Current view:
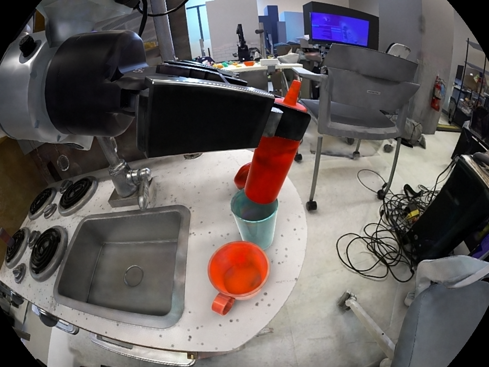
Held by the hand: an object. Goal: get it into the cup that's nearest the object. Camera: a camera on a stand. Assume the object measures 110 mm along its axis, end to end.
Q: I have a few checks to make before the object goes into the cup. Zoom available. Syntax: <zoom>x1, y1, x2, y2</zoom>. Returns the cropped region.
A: <zoom>160, 70, 380, 290</zoom>
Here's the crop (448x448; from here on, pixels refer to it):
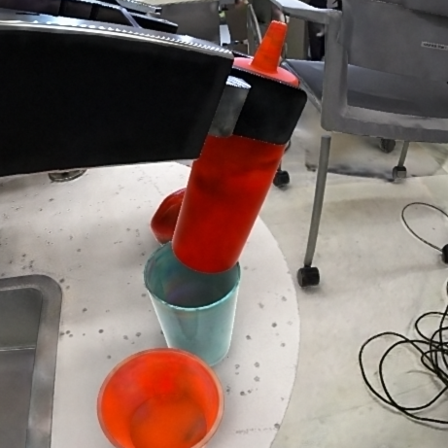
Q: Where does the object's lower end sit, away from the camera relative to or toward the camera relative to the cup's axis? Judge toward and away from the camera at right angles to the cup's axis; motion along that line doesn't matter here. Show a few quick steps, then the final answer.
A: Leading end at (205,249), cup at (191,270)
Gap along the axis ≈ 5.6 mm
Pushed straight in, it lands at (205,257)
Its miss has a component of 12.4 px away from the camera
Scale that way ≈ 1.45 px/mm
Offset = 12.4 / 1.45 = 8.6 mm
So: Away
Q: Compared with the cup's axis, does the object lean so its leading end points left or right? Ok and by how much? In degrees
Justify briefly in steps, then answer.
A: Leading end at (205,249)
50 mm back along its center line: (226,162)
If it were straight, that would be at (200,161)
The difference has a component of 26.1 px right
At about 2.41 px/mm, that's 26.1 / 2.41 = 10.8 mm
Its back end leans asin(10.8 / 50) = 12° that way, so its leading end points left
So: Left, 12 deg
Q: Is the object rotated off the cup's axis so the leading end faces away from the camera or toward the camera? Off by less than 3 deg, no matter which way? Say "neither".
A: neither
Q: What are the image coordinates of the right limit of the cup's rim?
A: (238,267)
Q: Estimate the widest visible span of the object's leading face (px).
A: 69 px
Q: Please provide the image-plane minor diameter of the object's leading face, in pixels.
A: 47 px
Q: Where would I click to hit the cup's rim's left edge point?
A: (144,273)
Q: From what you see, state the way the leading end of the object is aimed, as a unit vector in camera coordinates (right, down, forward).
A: [-0.12, 0.74, 0.66]
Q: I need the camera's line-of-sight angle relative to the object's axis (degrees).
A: 47 deg
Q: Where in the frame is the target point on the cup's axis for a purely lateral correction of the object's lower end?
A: (191,262)
